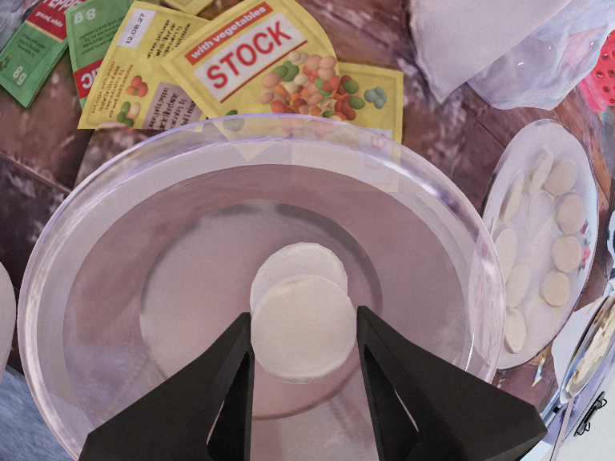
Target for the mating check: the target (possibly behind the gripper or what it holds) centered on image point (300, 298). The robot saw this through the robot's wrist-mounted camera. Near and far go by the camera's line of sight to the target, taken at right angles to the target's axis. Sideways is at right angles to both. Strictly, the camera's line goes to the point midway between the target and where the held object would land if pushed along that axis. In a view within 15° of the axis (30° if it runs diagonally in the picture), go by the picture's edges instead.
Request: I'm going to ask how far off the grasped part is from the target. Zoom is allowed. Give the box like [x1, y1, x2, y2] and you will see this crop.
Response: [180, 210, 380, 410]
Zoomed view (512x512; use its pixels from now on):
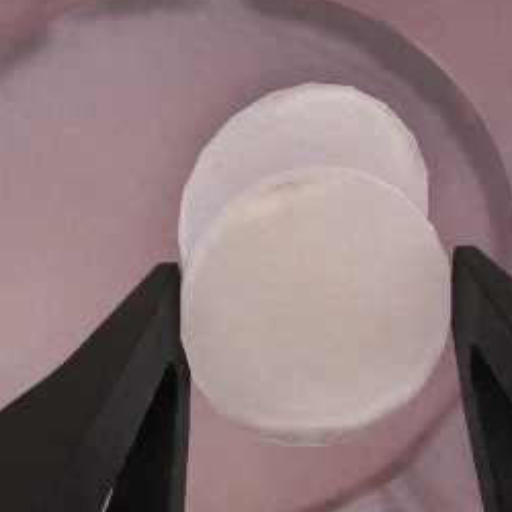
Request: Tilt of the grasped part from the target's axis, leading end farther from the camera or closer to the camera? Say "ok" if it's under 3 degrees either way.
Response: ok
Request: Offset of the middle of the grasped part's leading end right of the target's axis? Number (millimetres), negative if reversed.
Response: -4.5
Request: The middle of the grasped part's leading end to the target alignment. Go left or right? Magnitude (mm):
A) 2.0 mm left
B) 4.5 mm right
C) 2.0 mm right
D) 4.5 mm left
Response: B
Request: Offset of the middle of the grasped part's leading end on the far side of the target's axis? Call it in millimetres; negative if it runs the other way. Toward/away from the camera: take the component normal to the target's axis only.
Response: 1.4
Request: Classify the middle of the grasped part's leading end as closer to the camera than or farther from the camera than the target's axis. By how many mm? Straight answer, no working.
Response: Farther, 1.4 mm
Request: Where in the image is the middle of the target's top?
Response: (307, 226)
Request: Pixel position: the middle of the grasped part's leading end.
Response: (317, 309)
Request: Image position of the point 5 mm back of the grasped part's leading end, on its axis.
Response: (324, 325)
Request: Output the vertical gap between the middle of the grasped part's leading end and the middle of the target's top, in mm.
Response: 25.8 mm
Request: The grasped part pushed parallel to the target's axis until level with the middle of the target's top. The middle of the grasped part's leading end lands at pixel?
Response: (288, 243)
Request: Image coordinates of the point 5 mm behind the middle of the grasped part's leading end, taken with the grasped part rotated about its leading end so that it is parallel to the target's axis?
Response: (324, 325)
